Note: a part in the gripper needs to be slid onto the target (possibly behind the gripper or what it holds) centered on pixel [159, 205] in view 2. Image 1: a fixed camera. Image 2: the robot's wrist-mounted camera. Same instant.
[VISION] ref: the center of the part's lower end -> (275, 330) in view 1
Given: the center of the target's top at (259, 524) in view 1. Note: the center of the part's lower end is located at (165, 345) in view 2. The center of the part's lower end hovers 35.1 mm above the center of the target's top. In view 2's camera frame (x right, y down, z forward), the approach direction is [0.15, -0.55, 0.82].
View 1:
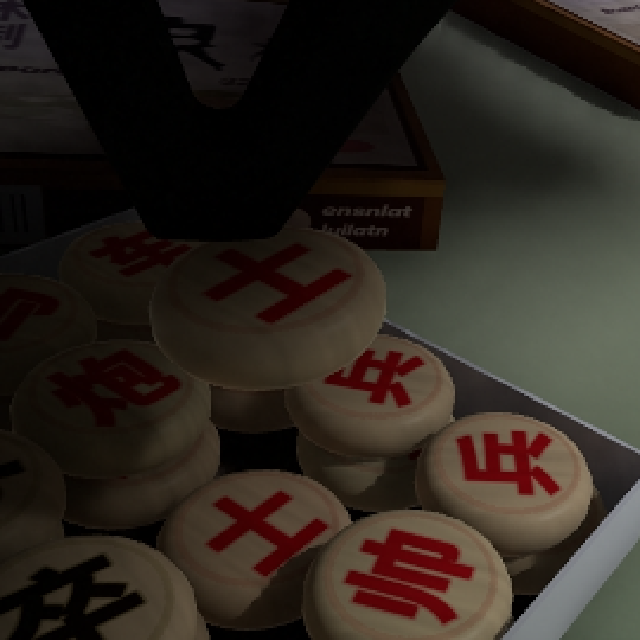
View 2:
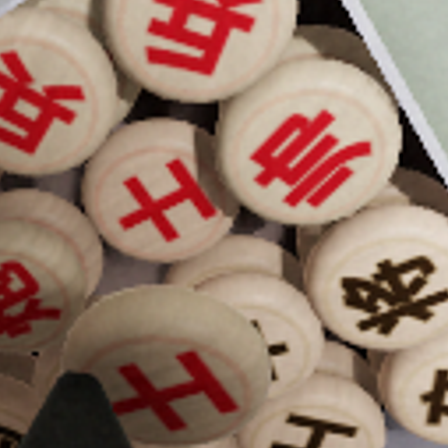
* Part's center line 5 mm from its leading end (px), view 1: (270, 296)
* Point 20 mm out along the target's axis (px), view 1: (262, 414)
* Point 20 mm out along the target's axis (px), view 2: (152, 279)
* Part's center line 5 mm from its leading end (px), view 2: (164, 375)
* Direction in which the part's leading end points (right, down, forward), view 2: [0.14, -0.66, 0.74]
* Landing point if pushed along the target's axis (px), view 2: (174, 202)
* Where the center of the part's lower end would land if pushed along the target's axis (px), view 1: (268, 536)
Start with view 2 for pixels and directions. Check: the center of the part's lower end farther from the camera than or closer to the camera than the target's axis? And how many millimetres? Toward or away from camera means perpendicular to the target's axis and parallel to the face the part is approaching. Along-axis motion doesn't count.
0.9 mm closer
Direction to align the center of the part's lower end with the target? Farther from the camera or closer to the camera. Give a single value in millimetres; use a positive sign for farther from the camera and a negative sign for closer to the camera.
0.9
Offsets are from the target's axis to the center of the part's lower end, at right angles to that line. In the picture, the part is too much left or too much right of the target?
Too much right
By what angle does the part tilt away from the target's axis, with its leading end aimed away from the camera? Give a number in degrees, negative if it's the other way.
-8
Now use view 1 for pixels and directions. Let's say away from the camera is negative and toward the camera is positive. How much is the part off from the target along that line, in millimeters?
+2.2 mm
